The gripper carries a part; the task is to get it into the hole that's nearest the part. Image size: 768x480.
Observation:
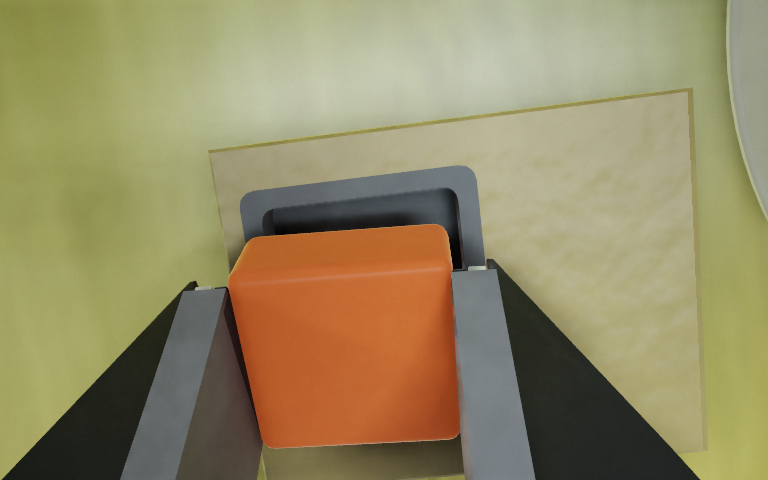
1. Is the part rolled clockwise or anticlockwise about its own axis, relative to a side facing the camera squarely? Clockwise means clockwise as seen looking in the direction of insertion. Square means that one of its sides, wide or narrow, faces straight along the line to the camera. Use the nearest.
anticlockwise
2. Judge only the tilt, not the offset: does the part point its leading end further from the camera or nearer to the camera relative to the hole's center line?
nearer
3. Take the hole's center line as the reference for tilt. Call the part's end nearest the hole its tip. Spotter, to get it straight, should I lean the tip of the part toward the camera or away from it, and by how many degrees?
Away from the camera, 14°
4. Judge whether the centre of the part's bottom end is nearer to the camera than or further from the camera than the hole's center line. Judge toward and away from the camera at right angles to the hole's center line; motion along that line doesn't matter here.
further
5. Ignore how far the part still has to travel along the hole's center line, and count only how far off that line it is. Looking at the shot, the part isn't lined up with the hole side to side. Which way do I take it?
Right
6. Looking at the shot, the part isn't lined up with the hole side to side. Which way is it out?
Left
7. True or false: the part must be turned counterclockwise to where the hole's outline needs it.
True
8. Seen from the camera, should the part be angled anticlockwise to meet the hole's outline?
Yes
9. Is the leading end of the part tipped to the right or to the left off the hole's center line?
left
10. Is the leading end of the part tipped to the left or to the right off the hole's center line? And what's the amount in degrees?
3° left
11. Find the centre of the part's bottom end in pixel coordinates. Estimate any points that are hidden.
(356, 313)
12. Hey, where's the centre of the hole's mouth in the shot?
(370, 293)
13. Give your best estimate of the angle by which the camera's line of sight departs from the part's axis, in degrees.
31
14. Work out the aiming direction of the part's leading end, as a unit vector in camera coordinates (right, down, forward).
[0.03, -0.42, 0.91]
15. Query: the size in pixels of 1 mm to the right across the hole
5.8
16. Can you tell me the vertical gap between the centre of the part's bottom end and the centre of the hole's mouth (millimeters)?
7.4
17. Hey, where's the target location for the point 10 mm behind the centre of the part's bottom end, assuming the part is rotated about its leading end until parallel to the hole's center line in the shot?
(351, 333)
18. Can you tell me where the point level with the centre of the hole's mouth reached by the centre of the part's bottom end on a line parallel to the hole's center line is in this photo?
(359, 300)
